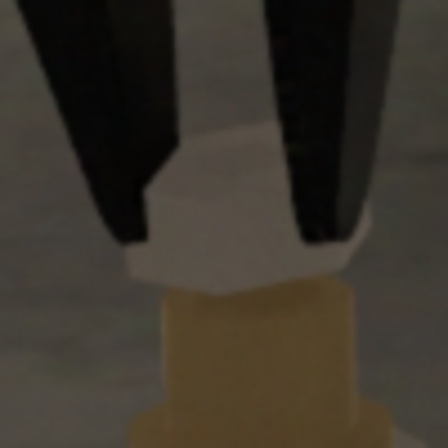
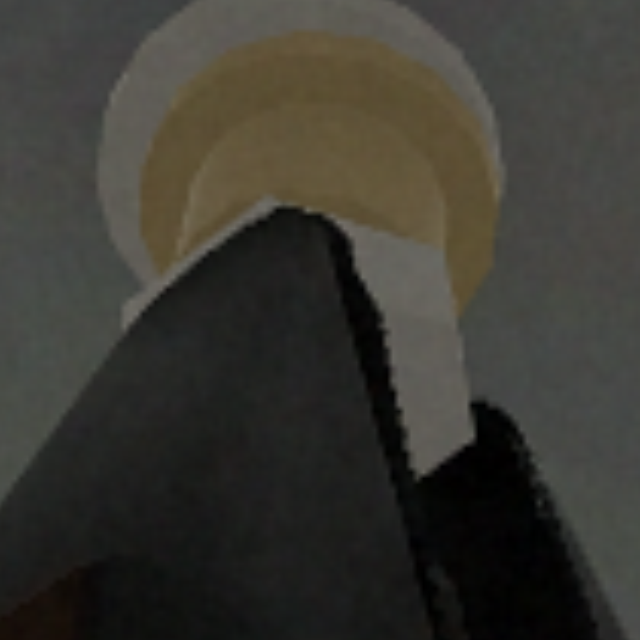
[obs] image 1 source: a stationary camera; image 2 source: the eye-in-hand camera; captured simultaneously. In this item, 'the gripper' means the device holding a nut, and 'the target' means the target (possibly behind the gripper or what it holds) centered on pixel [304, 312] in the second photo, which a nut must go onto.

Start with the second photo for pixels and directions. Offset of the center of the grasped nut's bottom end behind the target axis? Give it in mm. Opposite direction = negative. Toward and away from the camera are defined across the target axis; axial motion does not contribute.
0
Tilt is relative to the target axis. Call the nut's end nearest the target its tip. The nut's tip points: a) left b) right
a
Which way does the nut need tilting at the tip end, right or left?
Right
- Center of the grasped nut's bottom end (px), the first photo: (250, 252)
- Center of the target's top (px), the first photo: (257, 294)
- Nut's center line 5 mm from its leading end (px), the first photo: (239, 160)
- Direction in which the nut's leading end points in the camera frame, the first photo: [0.15, 0.90, 0.41]
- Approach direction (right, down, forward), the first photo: [0.07, 0.93, 0.37]
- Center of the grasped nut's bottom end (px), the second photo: (301, 354)
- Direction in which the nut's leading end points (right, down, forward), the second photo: [-0.08, -0.57, 0.82]
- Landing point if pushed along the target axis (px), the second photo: (305, 322)
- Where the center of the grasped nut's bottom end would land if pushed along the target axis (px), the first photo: (251, 293)
